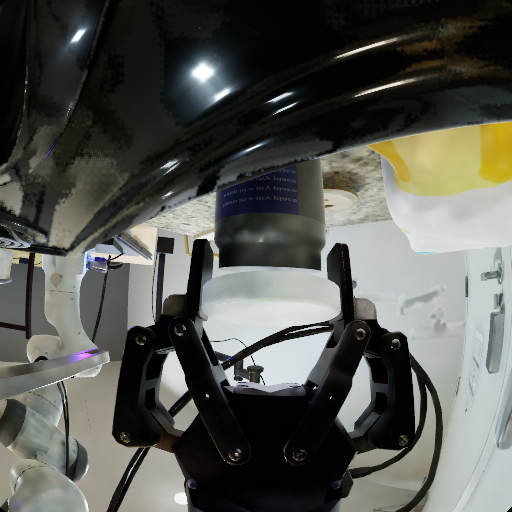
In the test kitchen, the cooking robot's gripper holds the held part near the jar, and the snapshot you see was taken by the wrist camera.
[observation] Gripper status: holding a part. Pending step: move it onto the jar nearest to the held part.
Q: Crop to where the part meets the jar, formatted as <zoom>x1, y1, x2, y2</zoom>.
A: <zoom>140, 180, 440, 480</zoom>
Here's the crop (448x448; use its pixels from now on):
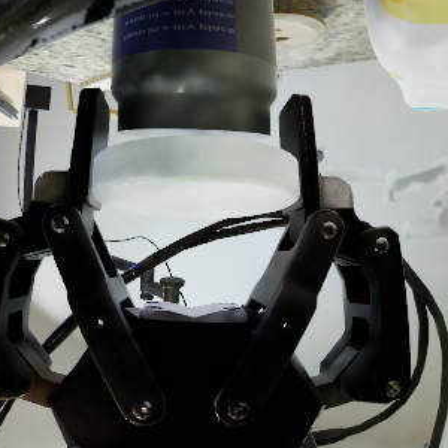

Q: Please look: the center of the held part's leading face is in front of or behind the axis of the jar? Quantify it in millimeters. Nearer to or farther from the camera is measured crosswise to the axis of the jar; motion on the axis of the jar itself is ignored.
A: Hard to tell from this view: somewhere between 35 mm in front and 5 mm in front. A closer look or another angle would help.

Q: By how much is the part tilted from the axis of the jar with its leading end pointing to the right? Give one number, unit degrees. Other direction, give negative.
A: 0

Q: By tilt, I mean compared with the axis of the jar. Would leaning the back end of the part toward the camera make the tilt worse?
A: Yes

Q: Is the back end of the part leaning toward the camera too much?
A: Yes

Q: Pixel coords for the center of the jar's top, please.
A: [194, 136]

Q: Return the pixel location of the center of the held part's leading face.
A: [195, 170]

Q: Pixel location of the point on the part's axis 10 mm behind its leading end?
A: [195, 201]

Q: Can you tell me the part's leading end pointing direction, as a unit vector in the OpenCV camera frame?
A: [0.04, -0.91, 0.41]

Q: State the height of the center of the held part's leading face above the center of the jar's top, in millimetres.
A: 12

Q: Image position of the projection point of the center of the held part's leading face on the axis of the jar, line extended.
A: [193, 169]

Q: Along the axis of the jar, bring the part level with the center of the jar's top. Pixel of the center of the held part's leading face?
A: [196, 132]
